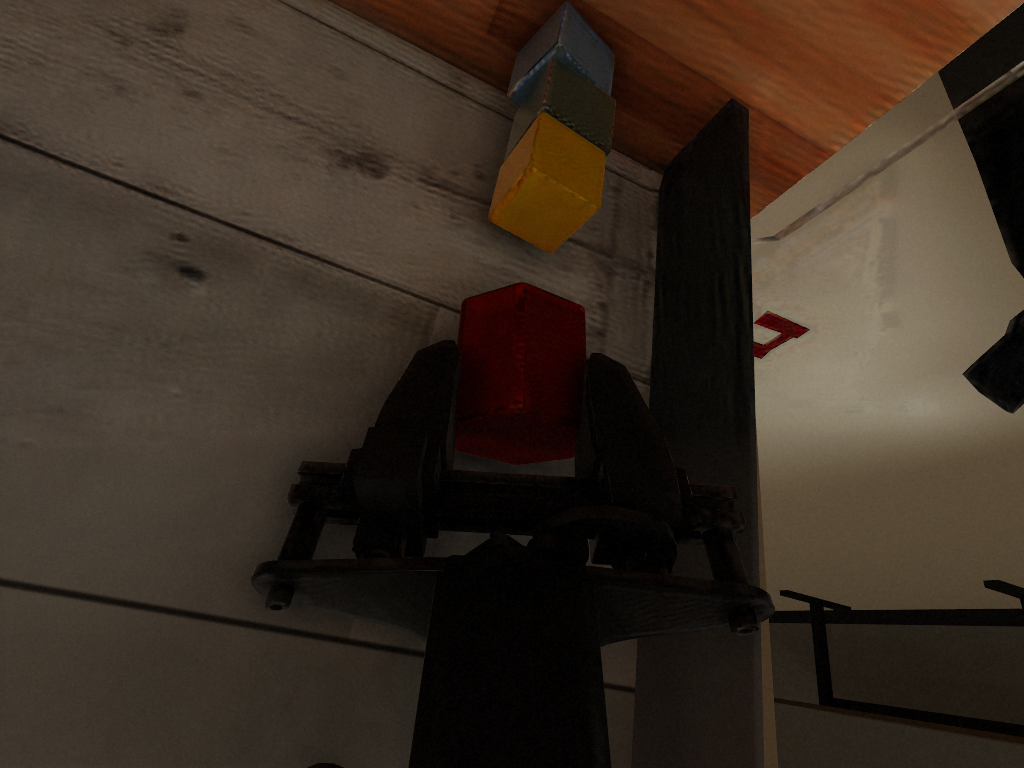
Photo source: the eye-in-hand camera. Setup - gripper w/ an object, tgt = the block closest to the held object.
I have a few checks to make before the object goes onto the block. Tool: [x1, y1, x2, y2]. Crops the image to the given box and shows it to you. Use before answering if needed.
[300, 40, 800, 540]
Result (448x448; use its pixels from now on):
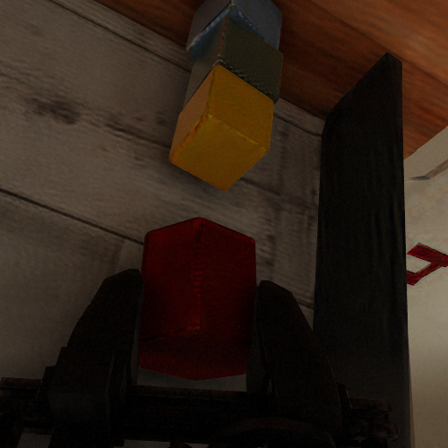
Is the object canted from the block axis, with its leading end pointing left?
yes
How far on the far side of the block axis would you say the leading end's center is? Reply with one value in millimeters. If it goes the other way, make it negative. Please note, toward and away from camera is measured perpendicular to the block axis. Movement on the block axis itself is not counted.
5.1
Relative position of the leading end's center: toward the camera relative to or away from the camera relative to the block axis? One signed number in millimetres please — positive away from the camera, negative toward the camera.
5.1
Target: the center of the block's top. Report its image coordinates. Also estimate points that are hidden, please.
(216, 157)
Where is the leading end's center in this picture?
(198, 253)
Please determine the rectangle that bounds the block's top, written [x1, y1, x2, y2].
[167, 114, 268, 193]
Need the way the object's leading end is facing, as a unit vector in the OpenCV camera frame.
[0.04, -0.88, 0.47]
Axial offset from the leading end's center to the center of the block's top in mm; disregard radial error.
41.7 mm
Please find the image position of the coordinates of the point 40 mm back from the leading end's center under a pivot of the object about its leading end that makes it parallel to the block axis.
(180, 356)
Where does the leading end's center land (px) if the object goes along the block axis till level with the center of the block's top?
(214, 167)
